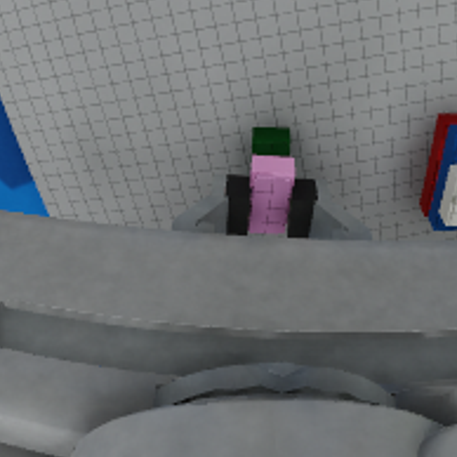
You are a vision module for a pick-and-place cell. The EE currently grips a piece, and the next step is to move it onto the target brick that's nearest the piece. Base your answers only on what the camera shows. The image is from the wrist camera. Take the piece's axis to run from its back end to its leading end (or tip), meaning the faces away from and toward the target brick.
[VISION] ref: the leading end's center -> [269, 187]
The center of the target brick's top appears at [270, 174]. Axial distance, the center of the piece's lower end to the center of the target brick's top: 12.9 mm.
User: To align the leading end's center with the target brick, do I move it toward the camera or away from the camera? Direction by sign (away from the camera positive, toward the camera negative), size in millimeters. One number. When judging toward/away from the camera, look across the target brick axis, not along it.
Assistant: +2.2
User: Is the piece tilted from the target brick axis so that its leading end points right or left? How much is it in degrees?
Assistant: right, 0.6°
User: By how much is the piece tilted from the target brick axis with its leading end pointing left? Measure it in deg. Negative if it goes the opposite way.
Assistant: -0.6
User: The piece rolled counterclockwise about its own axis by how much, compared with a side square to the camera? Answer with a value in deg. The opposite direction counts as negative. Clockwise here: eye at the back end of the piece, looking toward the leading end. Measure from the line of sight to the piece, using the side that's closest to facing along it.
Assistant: -5.9
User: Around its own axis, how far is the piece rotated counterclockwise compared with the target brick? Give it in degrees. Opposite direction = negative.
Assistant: -2.9
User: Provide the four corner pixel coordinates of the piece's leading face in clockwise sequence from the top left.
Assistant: [252, 154], [294, 157], [284, 216], [246, 213]
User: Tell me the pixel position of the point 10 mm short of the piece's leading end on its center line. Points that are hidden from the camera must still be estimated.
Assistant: [269, 205]
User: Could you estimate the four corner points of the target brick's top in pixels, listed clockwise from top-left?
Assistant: [254, 142], [289, 143], [284, 203], [252, 202]
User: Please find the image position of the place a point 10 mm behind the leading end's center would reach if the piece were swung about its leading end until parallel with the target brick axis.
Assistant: [269, 202]
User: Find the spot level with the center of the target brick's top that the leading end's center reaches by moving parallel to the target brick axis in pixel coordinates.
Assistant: [268, 169]
